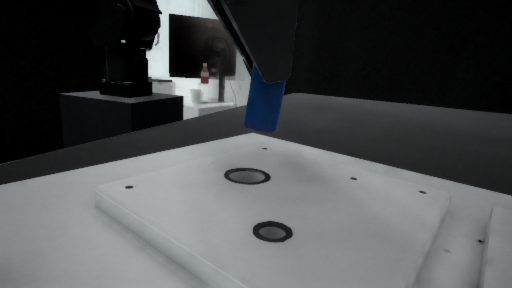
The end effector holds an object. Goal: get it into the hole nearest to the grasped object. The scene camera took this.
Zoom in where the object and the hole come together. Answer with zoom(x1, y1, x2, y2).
zoom(180, 40, 340, 200)
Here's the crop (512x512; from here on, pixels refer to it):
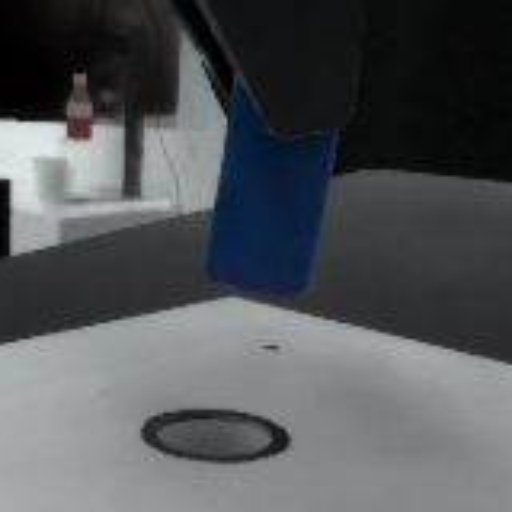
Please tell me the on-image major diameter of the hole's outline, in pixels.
116 px
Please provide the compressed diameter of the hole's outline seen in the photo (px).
41 px
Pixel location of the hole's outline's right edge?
[272, 438]
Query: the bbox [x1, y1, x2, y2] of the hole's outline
[156, 414, 272, 456]
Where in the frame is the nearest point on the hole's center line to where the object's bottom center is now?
[223, 293]
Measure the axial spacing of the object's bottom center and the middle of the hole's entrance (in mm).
21.3 mm
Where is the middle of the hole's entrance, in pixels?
[214, 434]
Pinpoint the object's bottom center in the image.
[256, 284]
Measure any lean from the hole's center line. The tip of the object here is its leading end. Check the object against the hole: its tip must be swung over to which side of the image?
Right
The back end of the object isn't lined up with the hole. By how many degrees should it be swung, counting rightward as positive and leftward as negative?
-5.8°
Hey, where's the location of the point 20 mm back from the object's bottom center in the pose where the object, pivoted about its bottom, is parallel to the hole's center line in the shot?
[266, 148]
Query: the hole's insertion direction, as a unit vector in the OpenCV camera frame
[-0.07, 0.96, 0.26]
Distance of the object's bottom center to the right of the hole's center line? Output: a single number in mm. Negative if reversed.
4.7
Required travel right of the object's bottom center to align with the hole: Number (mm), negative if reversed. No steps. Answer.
-4.7
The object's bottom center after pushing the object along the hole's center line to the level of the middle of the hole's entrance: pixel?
[246, 418]
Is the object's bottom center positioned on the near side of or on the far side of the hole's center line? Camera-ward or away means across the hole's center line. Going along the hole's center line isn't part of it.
far side
